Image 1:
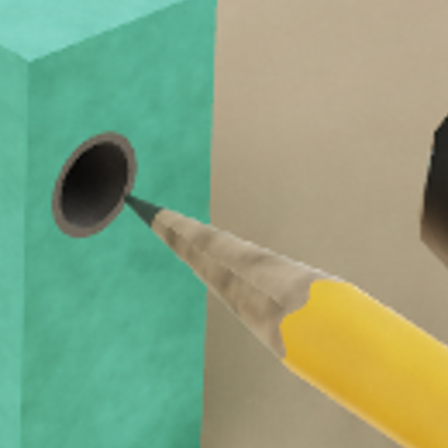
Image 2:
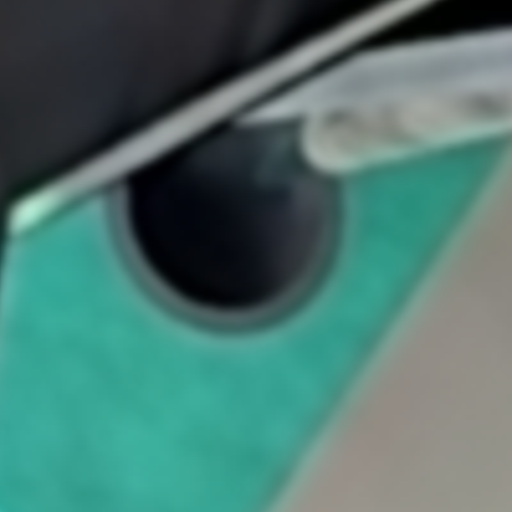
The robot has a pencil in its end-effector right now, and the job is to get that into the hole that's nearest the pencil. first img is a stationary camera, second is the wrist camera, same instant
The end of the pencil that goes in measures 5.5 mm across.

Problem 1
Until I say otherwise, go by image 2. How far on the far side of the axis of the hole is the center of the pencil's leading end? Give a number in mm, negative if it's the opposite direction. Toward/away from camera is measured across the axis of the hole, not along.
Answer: 0
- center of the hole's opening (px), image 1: (94, 185)
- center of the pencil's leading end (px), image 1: (125, 196)
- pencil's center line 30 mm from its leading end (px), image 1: (421, 394)
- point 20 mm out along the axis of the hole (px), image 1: (295, 296)
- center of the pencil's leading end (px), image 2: (261, 179)
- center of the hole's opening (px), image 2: (225, 203)
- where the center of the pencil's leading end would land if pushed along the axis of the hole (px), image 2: (216, 206)
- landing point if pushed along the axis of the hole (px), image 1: (96, 180)
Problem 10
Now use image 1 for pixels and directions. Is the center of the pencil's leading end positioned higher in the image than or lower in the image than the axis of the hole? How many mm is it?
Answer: 0 mm
